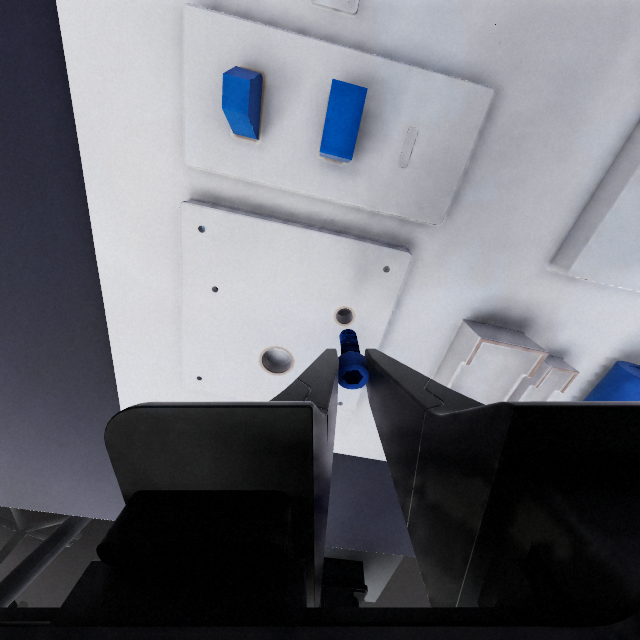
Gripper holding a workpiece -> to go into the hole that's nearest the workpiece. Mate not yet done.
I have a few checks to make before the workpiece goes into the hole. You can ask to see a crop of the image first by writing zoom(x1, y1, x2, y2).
zoom(280, 280, 400, 400)
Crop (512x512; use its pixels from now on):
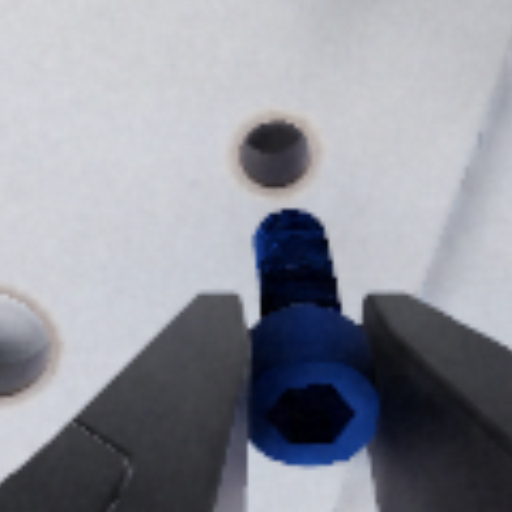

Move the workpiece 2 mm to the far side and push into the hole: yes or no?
No. Swing the workpiece's back end 3° to the near side, pivoting on its leading end. Then make that move, and slide it straight in.
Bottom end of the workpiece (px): (289, 237)
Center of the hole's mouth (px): (275, 155)
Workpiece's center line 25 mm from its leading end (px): (308, 391)
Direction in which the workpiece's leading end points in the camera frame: [0.02, -0.50, 0.87]
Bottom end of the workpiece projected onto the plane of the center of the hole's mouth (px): (277, 142)
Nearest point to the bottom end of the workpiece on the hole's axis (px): (287, 251)
